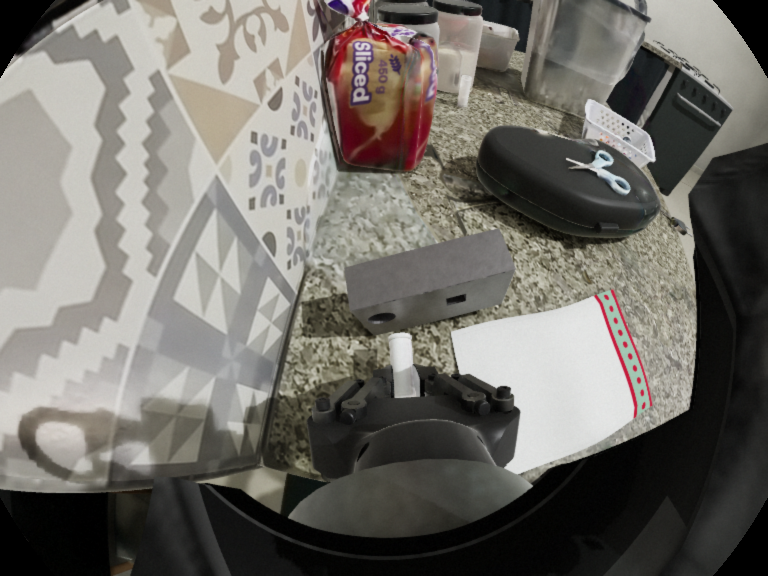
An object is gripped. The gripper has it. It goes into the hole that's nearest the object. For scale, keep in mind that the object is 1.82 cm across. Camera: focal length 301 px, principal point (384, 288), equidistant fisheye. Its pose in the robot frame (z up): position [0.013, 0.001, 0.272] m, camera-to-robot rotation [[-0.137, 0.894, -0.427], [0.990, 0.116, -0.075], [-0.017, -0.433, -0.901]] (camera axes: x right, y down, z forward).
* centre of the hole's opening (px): (381, 318)
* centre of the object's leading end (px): (399, 336)
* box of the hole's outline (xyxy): [367, 312, 395, 323]
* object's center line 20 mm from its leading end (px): (401, 360)
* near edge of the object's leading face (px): (399, 332)
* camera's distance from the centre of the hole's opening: 24.2 cm
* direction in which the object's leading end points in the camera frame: [-0.06, -0.89, 0.45]
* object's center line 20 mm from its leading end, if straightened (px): (404, 360)
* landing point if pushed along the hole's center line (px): (395, 317)
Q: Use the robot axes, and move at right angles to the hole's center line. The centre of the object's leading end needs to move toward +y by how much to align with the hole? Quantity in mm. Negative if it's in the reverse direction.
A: -11.2
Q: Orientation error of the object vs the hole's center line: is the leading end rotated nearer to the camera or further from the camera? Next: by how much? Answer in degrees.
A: 1 deg further
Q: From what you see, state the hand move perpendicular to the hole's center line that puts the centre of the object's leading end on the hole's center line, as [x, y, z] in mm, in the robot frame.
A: [3.6, -11.2, 2.6]
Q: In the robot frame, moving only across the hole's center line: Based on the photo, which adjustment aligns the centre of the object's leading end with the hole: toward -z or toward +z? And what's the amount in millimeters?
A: Can't tell exactly from this view: somewhere between 3.0 mm -z and 7.0 mm +z. A closer look or another angle would help.
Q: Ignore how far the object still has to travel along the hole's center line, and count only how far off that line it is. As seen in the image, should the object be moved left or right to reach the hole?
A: Left
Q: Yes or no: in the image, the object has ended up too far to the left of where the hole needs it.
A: No
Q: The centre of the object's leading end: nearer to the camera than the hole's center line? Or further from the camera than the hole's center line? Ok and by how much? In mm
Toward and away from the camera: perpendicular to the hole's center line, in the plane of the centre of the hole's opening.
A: Unclear from this view: somewhere between 1.0 mm nearer and 9.0 mm further. I'd look again from closer, or from another side.
